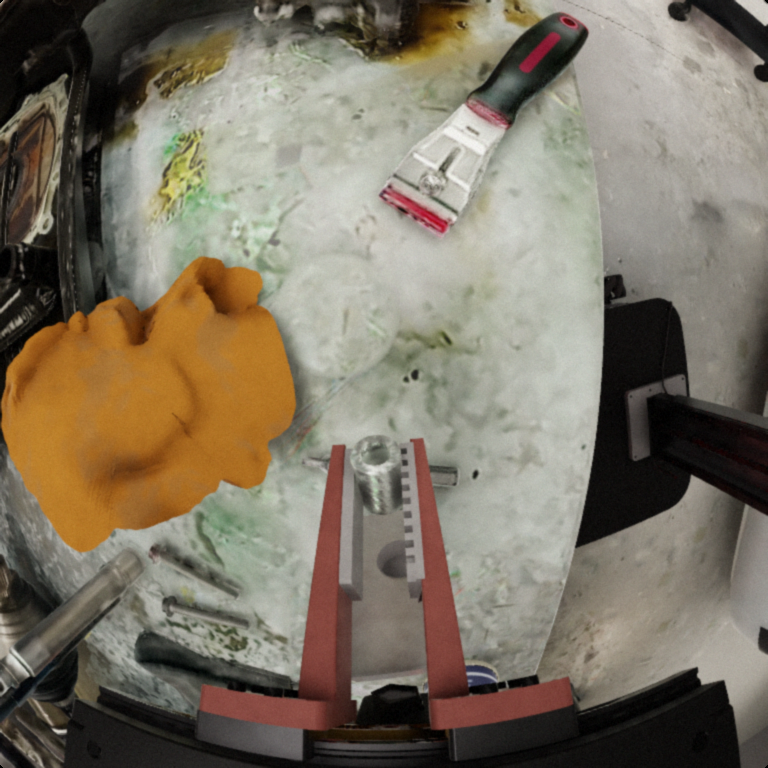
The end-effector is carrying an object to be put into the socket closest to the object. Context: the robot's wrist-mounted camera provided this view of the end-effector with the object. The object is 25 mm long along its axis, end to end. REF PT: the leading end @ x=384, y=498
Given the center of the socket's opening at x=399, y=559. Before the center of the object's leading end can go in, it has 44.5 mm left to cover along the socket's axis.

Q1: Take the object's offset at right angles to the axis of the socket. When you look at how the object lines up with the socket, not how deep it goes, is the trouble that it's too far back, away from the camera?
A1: Yes
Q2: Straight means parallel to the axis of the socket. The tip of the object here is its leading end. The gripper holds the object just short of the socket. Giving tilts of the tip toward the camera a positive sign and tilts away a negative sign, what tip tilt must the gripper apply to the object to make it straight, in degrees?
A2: +5°
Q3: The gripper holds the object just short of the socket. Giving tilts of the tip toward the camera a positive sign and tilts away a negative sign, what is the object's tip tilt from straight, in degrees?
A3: -5°
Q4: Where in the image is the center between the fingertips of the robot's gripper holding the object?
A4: x=380, y=463
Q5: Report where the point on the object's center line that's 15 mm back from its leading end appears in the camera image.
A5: x=379, y=474
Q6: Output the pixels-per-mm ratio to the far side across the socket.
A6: 2.1
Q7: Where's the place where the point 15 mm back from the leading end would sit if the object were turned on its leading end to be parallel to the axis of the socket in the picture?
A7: x=378, y=470
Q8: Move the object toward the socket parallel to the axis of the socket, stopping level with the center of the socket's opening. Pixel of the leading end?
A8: x=397, y=554
